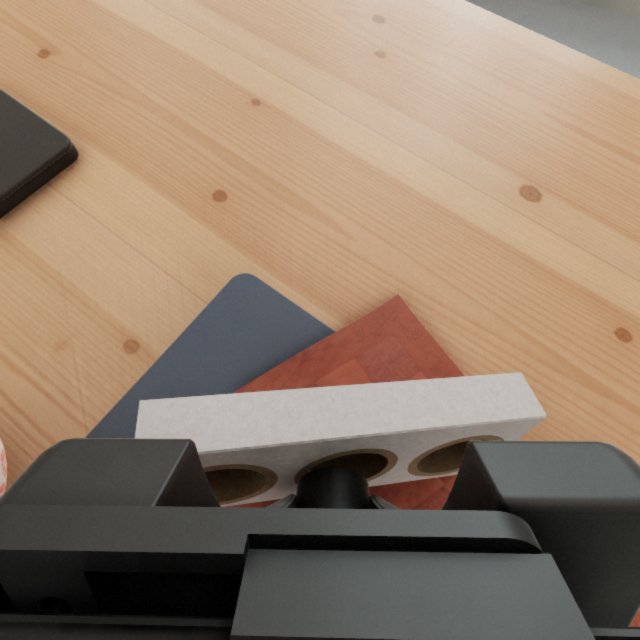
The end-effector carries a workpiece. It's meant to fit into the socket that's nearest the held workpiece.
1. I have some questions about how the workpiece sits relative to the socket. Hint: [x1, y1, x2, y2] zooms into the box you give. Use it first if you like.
[250, 390, 430, 570]
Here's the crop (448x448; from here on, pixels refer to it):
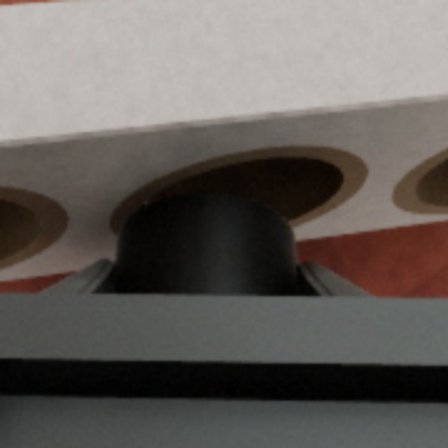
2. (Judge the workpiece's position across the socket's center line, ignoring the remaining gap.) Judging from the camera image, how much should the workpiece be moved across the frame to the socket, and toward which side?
7 mm toward the right
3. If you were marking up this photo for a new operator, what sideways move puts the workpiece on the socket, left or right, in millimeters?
Right, 7 mm
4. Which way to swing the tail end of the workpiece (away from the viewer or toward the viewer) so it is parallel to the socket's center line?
Away
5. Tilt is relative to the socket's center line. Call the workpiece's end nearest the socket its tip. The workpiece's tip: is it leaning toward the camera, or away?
away
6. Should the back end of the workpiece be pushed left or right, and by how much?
Right, 10°
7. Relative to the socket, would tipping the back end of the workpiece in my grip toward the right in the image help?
Yes
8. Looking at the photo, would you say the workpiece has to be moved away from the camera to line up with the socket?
No
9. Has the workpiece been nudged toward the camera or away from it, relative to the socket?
Away from it
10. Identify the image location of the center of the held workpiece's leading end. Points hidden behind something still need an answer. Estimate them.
(206, 241)
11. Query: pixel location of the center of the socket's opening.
(240, 202)
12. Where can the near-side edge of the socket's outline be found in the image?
(234, 163)
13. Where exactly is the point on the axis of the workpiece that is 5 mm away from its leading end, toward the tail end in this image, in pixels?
(206, 271)
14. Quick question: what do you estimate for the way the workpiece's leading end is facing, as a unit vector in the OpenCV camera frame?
[0.02, -0.61, 0.79]
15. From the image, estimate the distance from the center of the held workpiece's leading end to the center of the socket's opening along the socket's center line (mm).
4 mm
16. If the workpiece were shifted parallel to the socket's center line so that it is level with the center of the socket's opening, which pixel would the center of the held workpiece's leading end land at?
(201, 215)
